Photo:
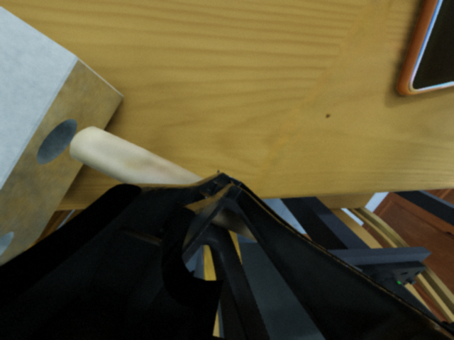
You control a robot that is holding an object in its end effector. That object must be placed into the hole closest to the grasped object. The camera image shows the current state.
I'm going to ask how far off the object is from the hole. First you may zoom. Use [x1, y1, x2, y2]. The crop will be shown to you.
[10, 50, 190, 230]
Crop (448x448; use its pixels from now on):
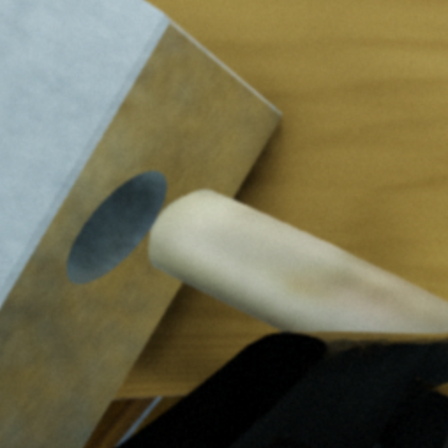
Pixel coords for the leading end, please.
(174, 223)
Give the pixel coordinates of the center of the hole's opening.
(122, 226)
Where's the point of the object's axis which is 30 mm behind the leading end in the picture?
(368, 315)
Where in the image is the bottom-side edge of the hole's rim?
(78, 284)
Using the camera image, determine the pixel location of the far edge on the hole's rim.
(145, 235)
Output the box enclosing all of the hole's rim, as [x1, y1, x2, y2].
[66, 170, 167, 283]
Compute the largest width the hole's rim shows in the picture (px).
140 px
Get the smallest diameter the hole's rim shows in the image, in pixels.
55 px
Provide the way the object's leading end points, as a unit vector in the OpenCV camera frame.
[-0.85, -0.46, -0.24]
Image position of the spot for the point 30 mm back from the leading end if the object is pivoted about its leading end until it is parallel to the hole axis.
(368, 314)
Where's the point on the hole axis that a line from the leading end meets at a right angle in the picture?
(164, 245)
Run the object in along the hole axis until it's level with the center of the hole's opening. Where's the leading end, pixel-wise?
(131, 203)
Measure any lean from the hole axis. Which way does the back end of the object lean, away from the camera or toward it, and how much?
Toward the camera, 12.1 degrees.
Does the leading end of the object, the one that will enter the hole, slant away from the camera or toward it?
away
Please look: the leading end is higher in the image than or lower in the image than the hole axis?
Higher
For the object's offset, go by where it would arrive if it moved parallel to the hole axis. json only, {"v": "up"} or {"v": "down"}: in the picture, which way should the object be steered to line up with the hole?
{"v": "down"}
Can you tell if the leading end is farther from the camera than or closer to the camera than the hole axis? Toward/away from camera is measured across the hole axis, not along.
Closer
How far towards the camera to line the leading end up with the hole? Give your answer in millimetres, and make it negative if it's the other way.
-2
